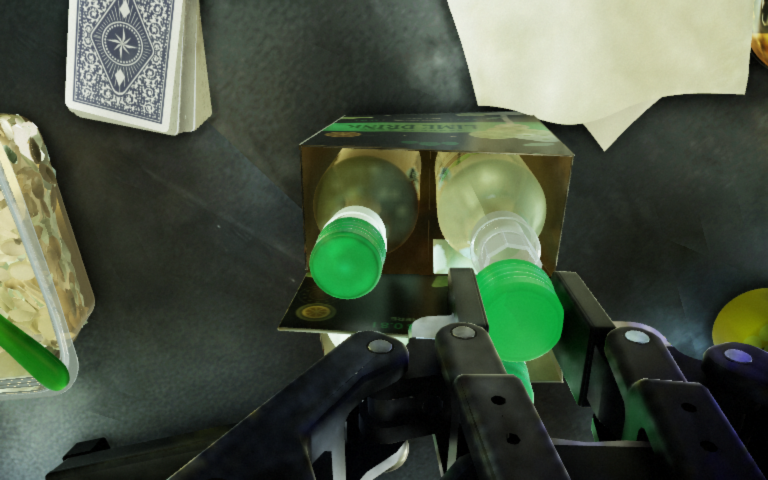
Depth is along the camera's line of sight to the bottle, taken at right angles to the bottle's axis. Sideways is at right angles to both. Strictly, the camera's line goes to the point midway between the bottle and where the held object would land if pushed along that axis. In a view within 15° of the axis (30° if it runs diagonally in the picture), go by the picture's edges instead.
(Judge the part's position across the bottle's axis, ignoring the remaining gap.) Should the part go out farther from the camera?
Yes
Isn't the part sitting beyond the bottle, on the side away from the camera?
No
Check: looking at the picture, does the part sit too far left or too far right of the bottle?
Too far left
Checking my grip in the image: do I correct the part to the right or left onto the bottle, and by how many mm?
Right, 3.2 mm
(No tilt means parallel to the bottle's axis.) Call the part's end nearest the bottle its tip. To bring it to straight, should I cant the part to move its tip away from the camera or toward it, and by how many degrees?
Tip away from the camera, 2°
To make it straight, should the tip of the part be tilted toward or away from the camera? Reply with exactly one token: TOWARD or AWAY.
AWAY
